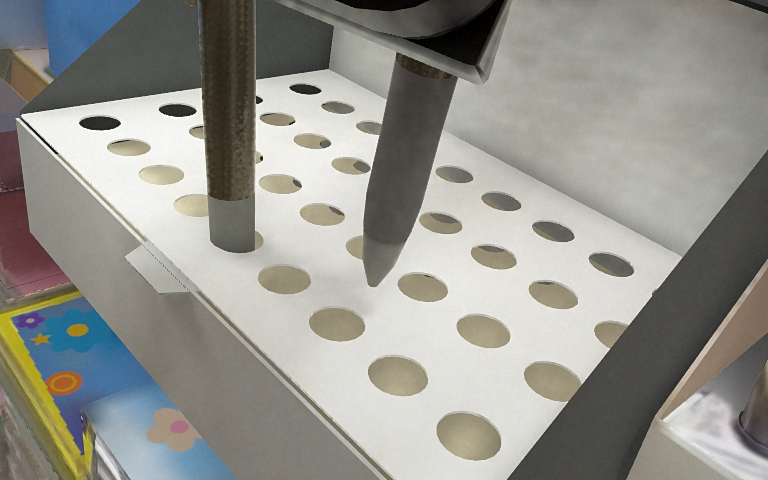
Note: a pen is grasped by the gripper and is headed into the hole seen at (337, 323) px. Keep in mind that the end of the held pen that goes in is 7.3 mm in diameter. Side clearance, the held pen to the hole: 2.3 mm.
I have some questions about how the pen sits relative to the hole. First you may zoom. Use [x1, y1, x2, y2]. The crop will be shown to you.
[240, 160, 490, 410]
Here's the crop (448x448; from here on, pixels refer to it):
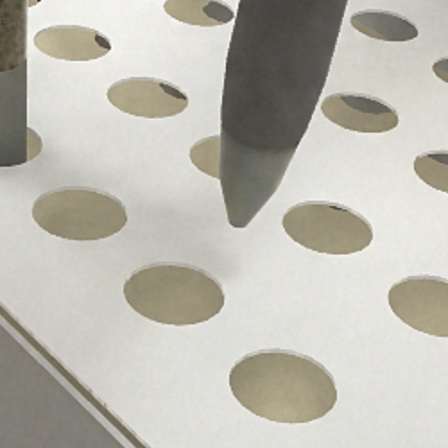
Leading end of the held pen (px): (238, 221)
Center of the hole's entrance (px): (174, 292)
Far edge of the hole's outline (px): (179, 262)
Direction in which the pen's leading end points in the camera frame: [-0.19, 0.77, 0.61]
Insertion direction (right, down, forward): [-0.14, 0.85, 0.51]
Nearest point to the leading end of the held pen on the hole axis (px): (182, 231)
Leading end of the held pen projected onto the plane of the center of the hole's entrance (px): (228, 281)
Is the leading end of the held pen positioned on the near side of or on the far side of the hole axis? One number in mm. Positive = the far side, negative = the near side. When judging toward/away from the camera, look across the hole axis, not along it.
+3.6
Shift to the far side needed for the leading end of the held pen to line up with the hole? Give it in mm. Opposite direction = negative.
-3.6
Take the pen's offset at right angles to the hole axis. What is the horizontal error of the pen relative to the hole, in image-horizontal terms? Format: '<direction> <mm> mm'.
right 6.1 mm
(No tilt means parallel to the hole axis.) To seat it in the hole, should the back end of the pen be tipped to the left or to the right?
left
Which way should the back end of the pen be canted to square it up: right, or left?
It should be canted left.
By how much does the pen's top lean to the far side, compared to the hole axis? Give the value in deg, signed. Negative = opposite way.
-7
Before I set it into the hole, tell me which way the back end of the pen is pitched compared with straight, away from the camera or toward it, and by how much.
Toward the camera by 7°
